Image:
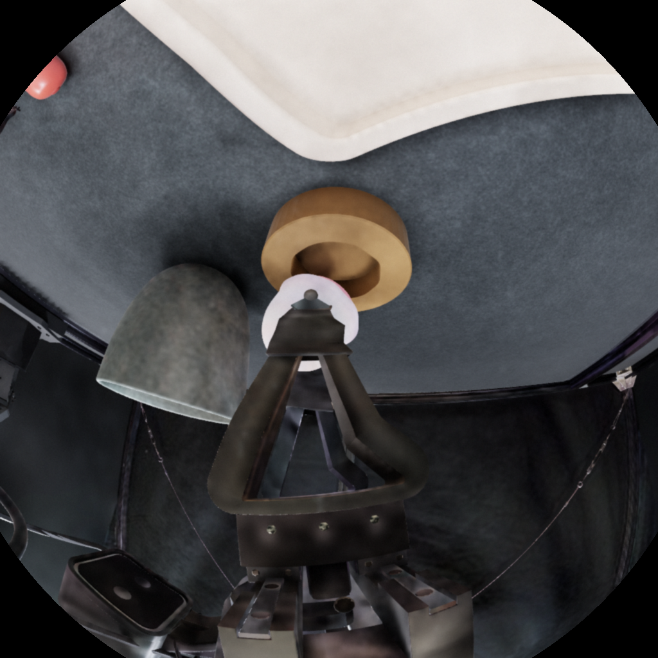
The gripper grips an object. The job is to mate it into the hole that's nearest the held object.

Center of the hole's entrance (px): [335, 274]
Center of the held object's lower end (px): [327, 298]
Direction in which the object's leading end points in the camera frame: [0.47, -0.71, 0.53]
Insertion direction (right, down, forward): [0.09, -0.89, 0.45]
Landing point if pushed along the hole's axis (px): [328, 286]
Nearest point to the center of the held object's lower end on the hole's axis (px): [334, 286]

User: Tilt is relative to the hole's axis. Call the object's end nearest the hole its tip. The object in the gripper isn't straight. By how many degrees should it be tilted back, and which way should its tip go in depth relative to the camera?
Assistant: 8°, tip toward the camera

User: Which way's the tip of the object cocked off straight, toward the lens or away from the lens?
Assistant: Away

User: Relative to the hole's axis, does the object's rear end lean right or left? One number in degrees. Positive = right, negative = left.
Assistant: -23

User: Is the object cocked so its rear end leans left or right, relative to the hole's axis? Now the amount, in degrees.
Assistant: 23 deg left

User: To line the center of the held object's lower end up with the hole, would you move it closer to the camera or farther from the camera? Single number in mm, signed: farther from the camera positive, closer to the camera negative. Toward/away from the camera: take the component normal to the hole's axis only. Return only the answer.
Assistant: -11.9

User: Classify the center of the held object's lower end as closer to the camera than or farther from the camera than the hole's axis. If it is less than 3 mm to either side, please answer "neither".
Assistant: Farther
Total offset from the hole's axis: 12.3 mm
